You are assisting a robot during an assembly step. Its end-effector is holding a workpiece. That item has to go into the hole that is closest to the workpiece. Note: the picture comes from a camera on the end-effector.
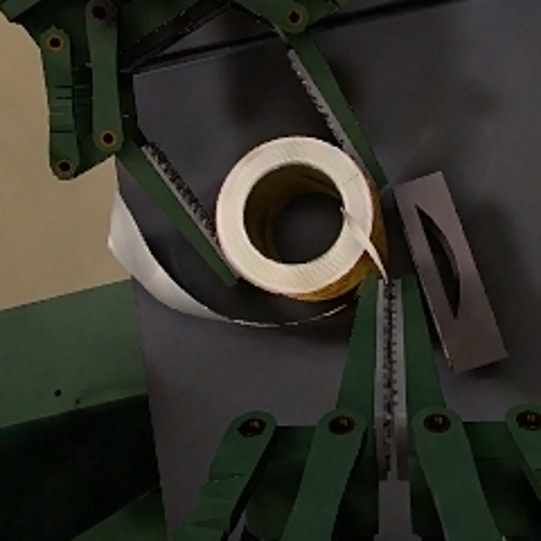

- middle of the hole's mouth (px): (444, 258)
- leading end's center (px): (381, 293)
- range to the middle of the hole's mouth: 26.5 cm
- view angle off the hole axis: 6.8 degrees
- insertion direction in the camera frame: [0.09, 0.16, 0.98]
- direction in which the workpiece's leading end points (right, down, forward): [0.08, 0.20, 0.98]
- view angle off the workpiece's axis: 6.1 degrees
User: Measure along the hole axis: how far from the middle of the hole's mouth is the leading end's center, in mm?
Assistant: Hard to tell from nearly end-on: probably 0 to 26 mm. A side view would settle it.
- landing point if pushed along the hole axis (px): (383, 295)
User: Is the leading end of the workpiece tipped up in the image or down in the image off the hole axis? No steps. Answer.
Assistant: down
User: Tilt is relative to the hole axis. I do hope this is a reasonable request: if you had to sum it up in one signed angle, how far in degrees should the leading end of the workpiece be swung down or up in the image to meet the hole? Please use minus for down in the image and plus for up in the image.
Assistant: +2.5°
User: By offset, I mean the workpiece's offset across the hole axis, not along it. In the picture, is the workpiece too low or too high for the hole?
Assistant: It's too low in the picture.
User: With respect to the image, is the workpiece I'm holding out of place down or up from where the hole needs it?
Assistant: down
